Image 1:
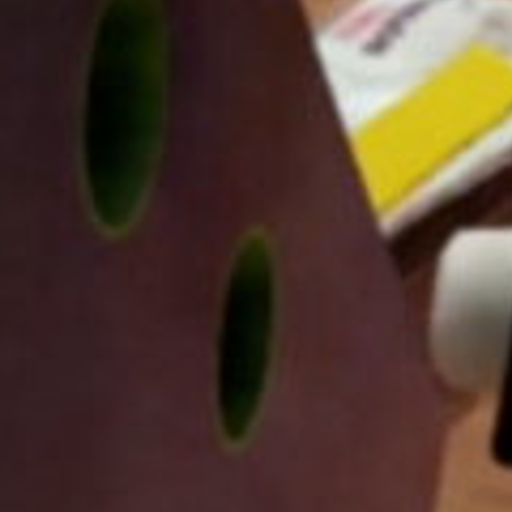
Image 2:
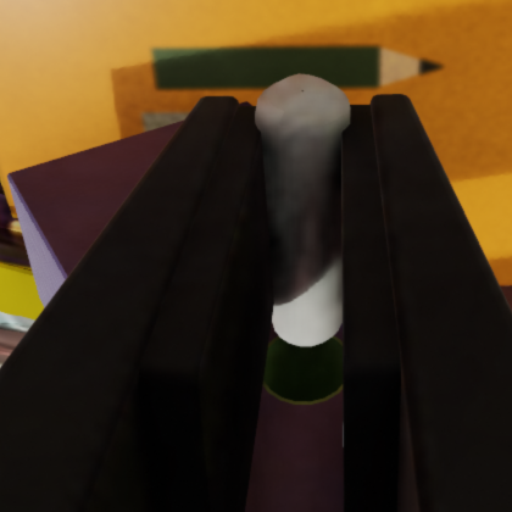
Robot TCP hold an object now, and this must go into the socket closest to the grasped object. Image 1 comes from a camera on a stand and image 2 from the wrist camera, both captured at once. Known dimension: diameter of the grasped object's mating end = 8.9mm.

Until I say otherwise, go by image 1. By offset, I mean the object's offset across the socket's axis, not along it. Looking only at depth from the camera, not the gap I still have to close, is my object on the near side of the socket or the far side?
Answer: It's on the near side.

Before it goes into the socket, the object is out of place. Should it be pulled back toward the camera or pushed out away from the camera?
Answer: Pushed out

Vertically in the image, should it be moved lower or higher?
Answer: Lower

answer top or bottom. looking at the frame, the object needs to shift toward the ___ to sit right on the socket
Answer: bottom
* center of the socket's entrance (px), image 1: [246, 337]
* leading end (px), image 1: [431, 308]
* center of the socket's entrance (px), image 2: [305, 364]
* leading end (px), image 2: [307, 326]
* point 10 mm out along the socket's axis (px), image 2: [304, 308]
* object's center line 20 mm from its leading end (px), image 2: [305, 191]
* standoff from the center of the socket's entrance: 10 mm
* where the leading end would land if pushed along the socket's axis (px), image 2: [308, 386]
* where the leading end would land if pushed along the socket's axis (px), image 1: [241, 289]
